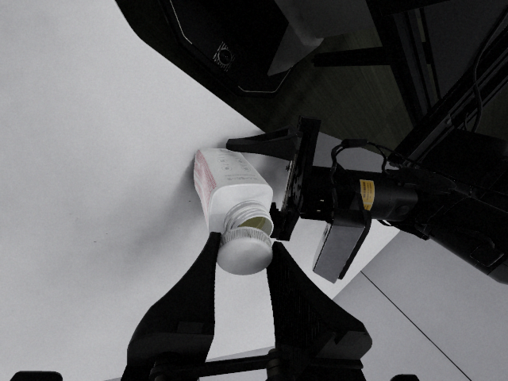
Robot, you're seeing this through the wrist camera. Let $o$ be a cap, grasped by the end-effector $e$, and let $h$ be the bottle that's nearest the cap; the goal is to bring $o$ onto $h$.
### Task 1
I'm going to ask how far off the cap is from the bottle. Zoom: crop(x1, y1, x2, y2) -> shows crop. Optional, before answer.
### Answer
crop(190, 190, 300, 300)
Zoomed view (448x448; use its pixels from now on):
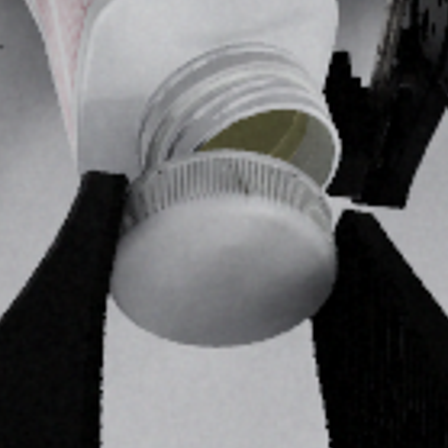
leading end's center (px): [221, 229]
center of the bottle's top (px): [259, 177]
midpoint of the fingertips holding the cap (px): [219, 239]
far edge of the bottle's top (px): [283, 229]
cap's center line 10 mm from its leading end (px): [222, 276]
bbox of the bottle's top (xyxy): [171, 103, 340, 245]
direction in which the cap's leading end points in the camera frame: [-0.06, -0.55, 0.83]
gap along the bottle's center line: 8.6 mm
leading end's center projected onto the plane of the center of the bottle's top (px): [205, 195]
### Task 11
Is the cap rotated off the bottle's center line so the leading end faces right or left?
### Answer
right
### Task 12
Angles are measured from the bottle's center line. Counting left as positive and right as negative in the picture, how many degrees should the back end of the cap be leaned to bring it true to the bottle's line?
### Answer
-19°
